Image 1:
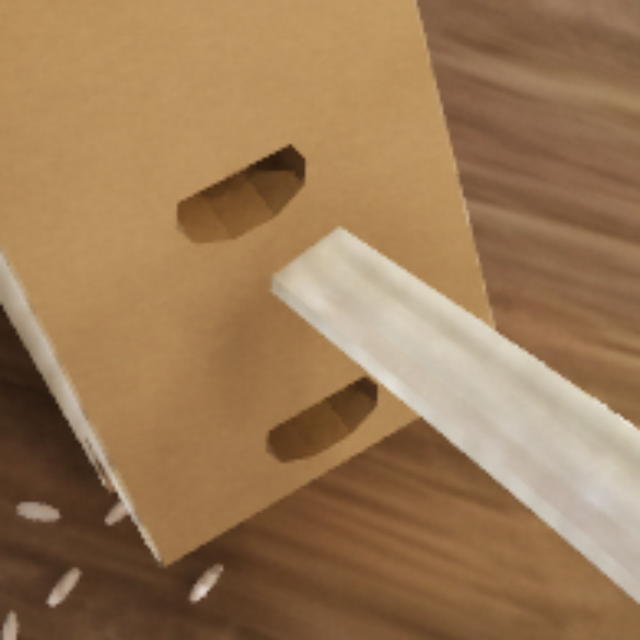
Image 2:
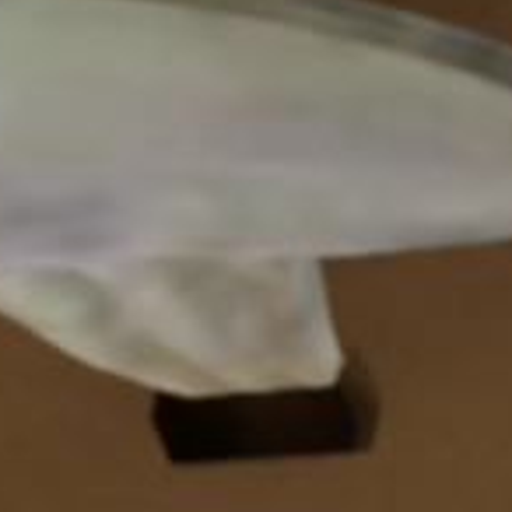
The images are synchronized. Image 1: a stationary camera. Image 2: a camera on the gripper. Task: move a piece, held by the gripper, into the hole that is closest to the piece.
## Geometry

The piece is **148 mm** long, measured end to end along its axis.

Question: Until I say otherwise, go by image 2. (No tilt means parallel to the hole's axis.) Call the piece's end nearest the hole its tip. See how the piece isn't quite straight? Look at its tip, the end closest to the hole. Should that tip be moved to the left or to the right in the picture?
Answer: Left
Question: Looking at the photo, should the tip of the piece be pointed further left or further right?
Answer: It should be pointed further left.
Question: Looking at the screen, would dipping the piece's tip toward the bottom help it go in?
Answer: Yes
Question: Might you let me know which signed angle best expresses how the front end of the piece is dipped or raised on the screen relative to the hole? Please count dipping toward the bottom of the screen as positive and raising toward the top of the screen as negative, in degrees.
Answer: -7°
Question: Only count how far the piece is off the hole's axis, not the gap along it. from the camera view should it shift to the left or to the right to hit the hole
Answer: to the right
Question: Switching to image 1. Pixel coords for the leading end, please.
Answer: (310, 262)
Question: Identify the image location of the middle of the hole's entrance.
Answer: (244, 201)
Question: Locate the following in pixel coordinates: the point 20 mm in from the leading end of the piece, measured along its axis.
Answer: (431, 353)
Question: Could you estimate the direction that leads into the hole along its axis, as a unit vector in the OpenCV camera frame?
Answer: [-0.57, -0.55, 0.61]
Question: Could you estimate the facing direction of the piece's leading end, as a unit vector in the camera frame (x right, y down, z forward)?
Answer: [-0.70, -0.38, 0.61]
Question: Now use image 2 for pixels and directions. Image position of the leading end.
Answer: (261, 364)
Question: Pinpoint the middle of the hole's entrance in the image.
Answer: (265, 389)
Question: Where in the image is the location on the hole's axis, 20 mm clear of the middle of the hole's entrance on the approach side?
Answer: (303, 335)
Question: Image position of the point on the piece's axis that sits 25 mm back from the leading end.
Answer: (230, 342)
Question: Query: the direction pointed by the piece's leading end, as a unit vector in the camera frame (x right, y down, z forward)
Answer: [0.03, 0.04, 1.00]
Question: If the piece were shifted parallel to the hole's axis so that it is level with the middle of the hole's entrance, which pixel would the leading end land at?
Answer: (240, 396)
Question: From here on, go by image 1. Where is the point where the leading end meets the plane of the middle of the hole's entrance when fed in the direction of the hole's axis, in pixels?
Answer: (258, 191)
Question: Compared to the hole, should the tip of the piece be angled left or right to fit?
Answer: Right.
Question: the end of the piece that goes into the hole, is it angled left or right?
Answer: left
